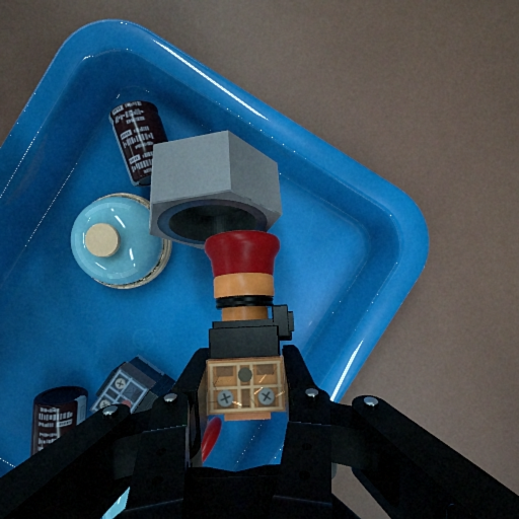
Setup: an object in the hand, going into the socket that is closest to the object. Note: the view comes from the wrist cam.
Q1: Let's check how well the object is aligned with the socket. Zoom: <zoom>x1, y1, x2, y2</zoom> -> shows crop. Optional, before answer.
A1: <zoom>70, 160, 380, 470</zoom>
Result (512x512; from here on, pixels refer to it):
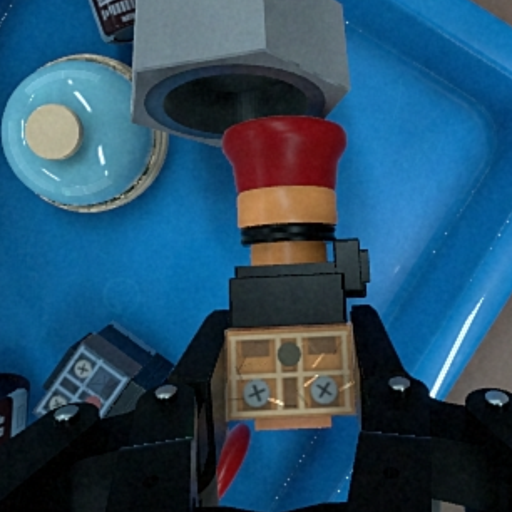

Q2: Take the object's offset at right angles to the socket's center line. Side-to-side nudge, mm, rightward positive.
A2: -14.0 mm

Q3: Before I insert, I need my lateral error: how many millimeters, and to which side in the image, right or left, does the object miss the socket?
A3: 14.0 mm, right

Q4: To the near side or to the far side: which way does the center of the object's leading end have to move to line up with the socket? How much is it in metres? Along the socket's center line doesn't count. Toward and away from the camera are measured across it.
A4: 0.0058 m to the near side

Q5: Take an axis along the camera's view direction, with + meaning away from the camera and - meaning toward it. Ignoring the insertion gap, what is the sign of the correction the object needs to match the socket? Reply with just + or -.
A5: -

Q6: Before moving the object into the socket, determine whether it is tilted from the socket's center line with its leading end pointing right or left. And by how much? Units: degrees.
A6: 1° right

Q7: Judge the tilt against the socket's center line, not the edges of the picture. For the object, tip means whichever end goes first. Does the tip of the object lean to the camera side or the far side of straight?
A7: It leans to the camera side, by 6°.
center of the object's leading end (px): (284,129)
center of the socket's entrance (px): (237,107)
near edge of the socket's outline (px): (232,73)
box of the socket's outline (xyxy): [162, 73, 308, 134]
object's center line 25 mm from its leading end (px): (287,209)
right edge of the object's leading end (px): (342,127)
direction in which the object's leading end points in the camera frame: [-0.05, -0.98, 0.21]
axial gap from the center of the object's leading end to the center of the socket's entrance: 0.0051 m
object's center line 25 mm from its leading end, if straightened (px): (288,208)
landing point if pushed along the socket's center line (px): (283,114)
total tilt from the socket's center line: 7°
